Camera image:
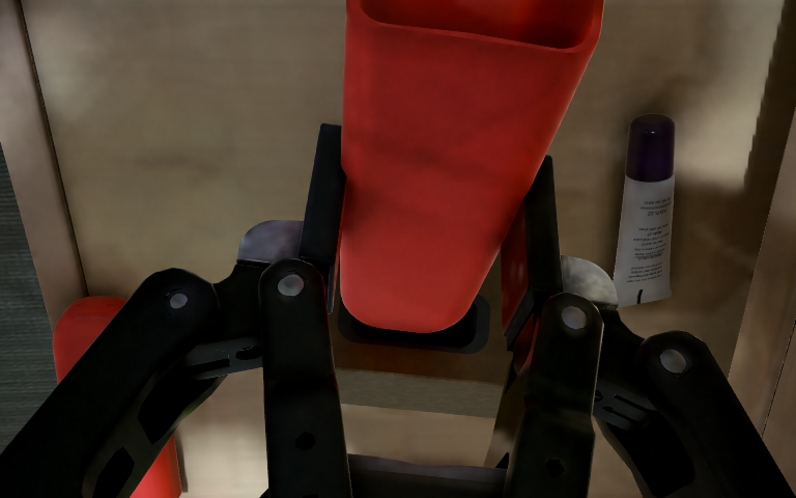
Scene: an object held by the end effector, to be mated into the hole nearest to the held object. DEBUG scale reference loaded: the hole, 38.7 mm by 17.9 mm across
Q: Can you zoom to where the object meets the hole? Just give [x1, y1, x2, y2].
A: [160, 0, 640, 480]
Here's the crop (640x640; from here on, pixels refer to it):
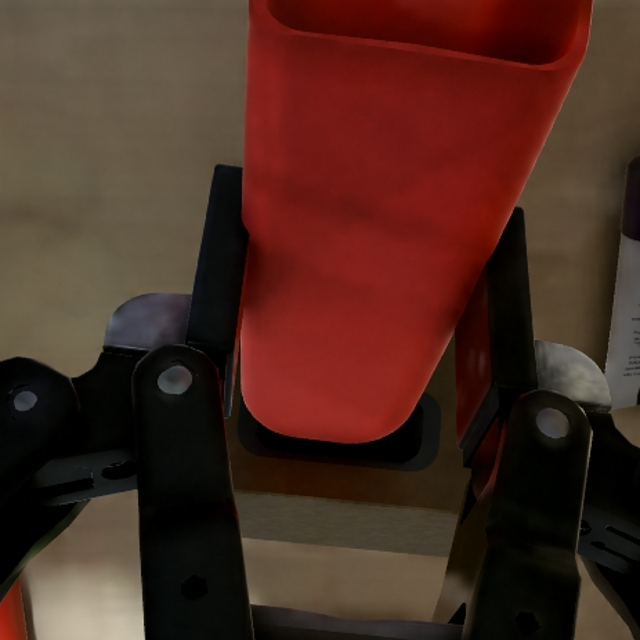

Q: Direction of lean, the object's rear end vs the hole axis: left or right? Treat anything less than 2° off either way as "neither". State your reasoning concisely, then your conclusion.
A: Leading end at (321, 414)
50 mm back along its center line: (354, 278)
If it were straight, that would be at (353, 278)
The difference has a component of 0.9 px right
At about 5.62 px/mm, that's 0.9 / 5.62 = 0.2 mm
Its rear end leans asin(0.2 / 50) = 0° that way
So: neither

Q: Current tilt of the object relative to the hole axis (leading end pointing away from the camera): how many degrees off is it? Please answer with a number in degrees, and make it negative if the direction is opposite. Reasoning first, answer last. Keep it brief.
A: If it were straight, the object would be seen about 30° from end-on
It's seen about 30° from end-on
Its rear end leans 30 - 30 = 0°
So: 0

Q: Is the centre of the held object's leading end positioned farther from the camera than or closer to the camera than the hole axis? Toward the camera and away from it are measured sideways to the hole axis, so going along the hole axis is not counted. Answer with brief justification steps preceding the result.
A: Leading end at (321, 414), hole at (341, 421)
Gap along the axis ≈ 4.7 mm
Pushed straight in, it lands at (319, 424)
Its miss has a component of 8.4 px closer to the camera
Scale that way ≈ 3.82 px/mm
Offset = 8.4 / 3.82 = 2.2 mm
So: closer

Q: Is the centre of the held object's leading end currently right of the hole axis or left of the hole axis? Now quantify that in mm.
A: 4.7 mm left

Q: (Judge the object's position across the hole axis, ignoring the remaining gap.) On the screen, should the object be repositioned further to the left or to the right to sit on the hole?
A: It should be repositioned further to the right.

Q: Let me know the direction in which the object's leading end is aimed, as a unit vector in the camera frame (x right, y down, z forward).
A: [-0.11, 0.56, 0.82]

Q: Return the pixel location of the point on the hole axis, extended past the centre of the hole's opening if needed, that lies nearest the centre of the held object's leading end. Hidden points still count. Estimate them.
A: (343, 411)
